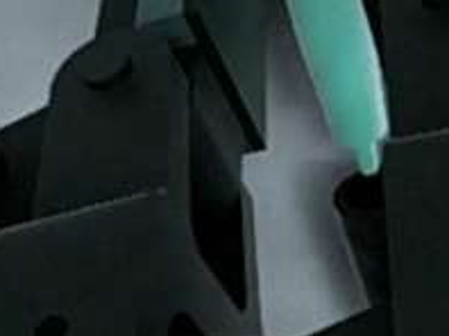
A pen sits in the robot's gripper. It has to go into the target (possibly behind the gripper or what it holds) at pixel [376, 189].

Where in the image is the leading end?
(370, 172)
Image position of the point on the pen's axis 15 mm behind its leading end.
(351, 96)
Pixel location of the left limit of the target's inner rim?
(342, 198)
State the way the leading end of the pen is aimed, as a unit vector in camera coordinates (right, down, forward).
[0.21, 0.81, 0.55]
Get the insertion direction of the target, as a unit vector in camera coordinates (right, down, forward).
[0.22, 0.81, 0.54]
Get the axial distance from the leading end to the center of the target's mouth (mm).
5
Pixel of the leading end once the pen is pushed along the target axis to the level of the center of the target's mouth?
(376, 196)
